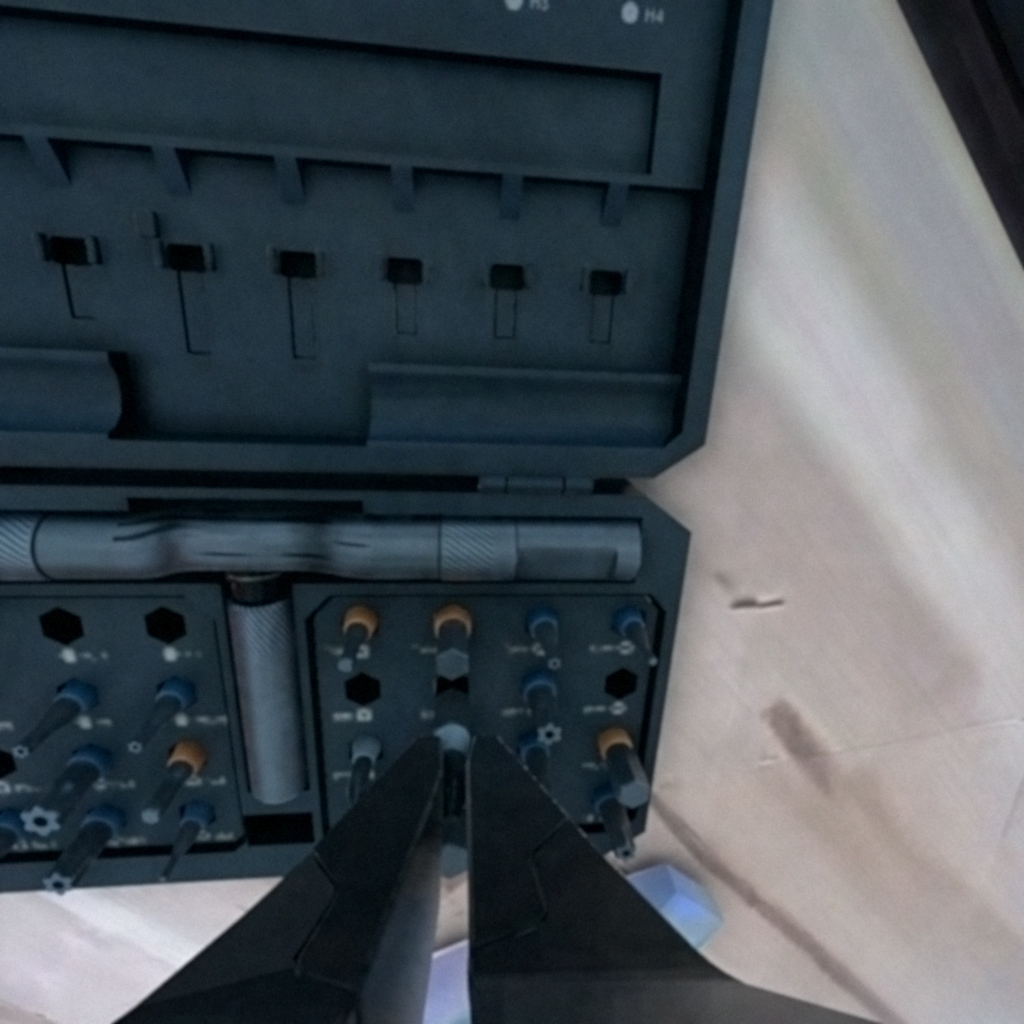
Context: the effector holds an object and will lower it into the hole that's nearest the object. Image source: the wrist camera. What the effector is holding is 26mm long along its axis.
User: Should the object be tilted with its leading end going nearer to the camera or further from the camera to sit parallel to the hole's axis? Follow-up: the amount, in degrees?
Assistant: 1 deg further
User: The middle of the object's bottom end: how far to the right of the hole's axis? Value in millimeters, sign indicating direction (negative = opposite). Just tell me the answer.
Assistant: 0.0
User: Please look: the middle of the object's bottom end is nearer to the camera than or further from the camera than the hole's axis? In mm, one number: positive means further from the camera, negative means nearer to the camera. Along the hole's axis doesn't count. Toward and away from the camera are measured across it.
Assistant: -3.0
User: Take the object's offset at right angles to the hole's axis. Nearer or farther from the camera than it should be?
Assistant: nearer
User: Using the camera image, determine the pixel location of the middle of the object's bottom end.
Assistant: (452, 702)
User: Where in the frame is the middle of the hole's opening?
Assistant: (452, 687)
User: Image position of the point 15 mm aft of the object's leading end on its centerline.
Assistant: (451, 762)
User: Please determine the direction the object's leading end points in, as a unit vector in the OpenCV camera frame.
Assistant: [-0.10, -0.32, 0.94]
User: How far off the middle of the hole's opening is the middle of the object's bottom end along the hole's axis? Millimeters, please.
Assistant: 8.6 mm
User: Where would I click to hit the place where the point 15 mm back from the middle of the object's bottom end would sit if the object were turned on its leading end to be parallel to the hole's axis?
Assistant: (451, 761)
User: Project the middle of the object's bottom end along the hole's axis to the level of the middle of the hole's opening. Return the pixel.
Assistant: (452, 675)
